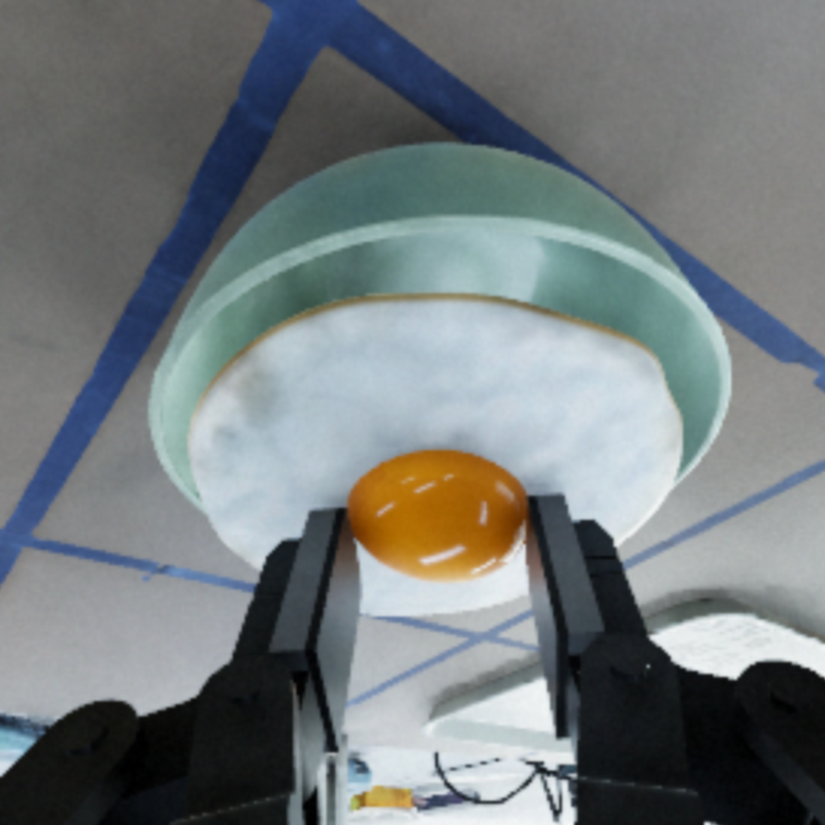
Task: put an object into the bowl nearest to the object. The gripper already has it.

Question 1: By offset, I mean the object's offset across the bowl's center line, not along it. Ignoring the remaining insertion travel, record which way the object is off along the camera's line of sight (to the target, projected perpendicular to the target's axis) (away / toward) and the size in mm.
Toward, 6 mm
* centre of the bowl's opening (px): [446, 452]
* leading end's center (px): [441, 480]
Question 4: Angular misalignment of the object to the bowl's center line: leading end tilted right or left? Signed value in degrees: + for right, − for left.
1
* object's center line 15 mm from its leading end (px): [445, 543]
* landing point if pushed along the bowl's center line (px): [437, 435]
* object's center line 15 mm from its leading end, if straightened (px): [447, 547]
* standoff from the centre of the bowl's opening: 11 mm
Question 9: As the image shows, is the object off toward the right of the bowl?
No
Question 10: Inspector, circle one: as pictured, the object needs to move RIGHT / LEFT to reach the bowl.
Right
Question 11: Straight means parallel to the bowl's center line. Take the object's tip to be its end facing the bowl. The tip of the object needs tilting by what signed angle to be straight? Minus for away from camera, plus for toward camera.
+6°
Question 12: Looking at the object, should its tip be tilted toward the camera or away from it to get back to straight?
toward
